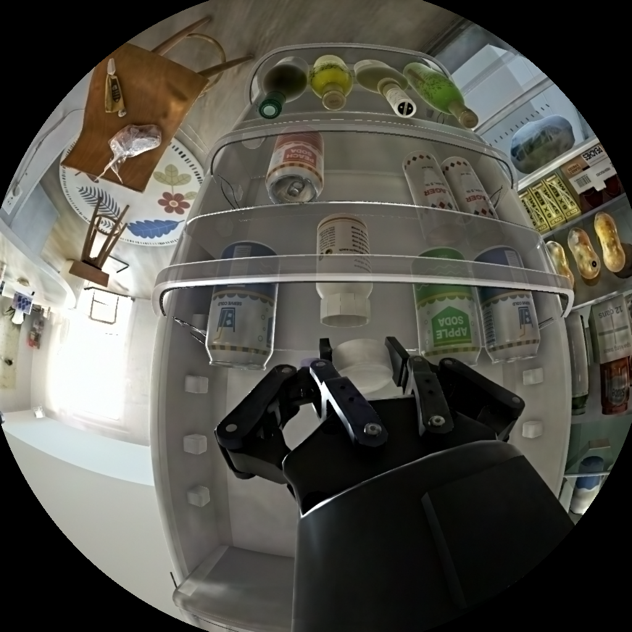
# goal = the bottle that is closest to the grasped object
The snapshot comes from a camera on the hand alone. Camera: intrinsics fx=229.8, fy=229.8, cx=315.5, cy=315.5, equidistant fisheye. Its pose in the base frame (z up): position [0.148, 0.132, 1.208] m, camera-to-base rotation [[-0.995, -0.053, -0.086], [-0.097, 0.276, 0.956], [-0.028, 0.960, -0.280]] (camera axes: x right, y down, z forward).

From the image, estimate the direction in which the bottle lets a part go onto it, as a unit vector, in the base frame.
[0.00, 0.00, -1.00]

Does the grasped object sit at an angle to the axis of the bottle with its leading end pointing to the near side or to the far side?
Far side

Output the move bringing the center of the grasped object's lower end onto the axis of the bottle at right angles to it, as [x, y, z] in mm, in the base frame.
[9.0, 3.2, 0.0]

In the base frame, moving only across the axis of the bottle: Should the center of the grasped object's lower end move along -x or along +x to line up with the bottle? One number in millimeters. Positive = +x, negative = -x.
9

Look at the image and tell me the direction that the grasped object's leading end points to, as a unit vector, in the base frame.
[-0.02, 0.49, -0.87]

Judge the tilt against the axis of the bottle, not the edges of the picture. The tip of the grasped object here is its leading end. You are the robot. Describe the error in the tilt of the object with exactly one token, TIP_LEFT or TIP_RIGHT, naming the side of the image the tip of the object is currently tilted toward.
TIP_LEFT

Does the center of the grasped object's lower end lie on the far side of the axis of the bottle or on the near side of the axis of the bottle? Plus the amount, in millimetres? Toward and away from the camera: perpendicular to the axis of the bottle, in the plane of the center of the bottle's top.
Hard to tell from this view: probably between 6 mm to the near side and 7 mm to the far side. A closer look or another angle would help.

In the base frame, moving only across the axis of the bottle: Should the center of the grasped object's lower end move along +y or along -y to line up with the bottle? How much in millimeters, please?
Hard to tell from this view: somewhere between 0 mm and 10 mm +y. A closer look or another angle would help.

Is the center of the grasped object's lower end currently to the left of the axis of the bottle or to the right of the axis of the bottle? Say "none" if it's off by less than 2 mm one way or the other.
Right

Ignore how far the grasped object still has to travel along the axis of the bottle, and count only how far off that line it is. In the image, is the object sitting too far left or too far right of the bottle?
Right
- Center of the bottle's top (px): (345, 321)
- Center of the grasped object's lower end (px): (358, 358)
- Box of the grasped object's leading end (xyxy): [327, 338, 388, 374]
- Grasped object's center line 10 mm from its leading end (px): (360, 369)
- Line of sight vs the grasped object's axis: 56°
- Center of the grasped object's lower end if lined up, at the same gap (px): (345, 358)
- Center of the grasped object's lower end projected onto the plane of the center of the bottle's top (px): (358, 321)
